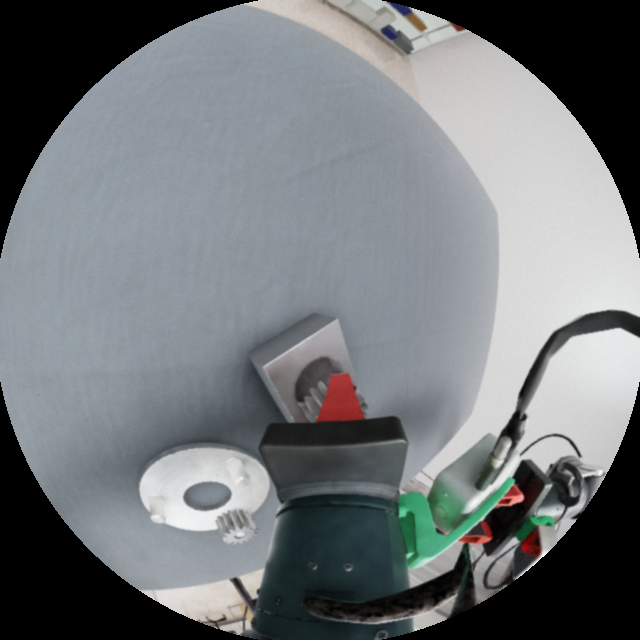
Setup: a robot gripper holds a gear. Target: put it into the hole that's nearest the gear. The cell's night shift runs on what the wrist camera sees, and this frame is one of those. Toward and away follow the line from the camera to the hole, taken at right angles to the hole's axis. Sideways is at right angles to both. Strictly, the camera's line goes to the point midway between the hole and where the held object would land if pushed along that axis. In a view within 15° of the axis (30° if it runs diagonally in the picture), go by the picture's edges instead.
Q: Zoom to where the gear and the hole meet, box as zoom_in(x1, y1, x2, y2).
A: zoom_in(240, 300, 390, 450)
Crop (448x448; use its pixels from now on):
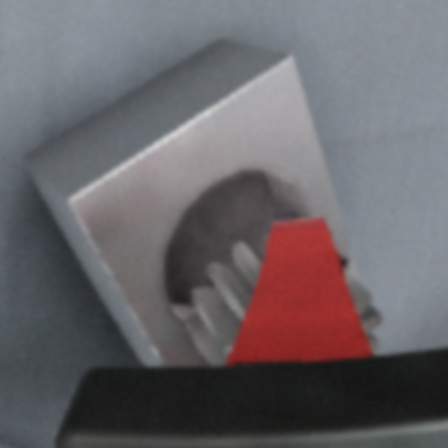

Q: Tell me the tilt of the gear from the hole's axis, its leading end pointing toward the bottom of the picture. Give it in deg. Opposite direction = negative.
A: -11

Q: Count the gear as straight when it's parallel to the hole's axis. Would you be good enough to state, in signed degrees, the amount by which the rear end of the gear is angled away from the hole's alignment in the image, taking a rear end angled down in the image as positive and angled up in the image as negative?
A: +11°

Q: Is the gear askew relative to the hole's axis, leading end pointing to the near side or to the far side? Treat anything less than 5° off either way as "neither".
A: far side

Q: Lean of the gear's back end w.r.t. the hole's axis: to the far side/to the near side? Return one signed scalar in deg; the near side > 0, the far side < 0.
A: 9

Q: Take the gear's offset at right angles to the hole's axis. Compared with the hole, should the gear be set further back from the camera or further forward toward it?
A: Further forward

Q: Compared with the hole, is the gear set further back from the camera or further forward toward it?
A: Further back
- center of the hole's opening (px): (240, 252)
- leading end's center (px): (263, 302)
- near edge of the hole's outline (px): (183, 212)
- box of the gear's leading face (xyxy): [186, 231, 334, 366]
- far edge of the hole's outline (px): (288, 286)
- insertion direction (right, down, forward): [-0.58, -0.16, 0.80]
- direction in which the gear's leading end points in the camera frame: [-0.36, -0.22, 0.91]
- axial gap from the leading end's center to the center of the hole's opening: 9.8 mm
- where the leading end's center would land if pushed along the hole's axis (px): (241, 287)
